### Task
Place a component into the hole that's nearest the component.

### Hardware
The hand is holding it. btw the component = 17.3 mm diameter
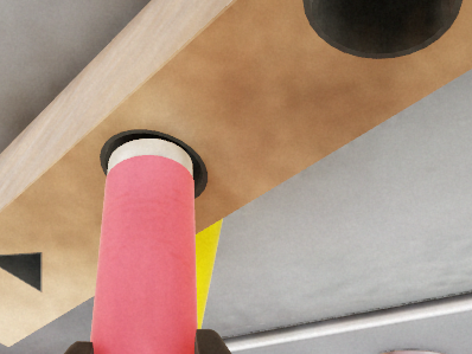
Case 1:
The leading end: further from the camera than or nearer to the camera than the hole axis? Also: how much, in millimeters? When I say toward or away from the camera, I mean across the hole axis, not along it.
6.3 mm nearer
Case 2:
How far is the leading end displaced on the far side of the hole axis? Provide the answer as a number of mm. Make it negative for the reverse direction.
-6.3
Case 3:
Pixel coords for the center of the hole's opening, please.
[153, 169]
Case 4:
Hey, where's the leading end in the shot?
[150, 165]
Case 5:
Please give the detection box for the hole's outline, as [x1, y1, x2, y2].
[105, 133, 202, 202]
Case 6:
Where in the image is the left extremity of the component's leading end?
[108, 158]
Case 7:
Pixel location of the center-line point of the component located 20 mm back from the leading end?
[147, 250]
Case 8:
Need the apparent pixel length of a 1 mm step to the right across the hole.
4.7
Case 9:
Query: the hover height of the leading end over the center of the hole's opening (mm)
4.5
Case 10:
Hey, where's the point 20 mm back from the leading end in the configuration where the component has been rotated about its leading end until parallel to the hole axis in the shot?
[124, 246]
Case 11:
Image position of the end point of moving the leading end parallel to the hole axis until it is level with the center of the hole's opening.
[155, 149]
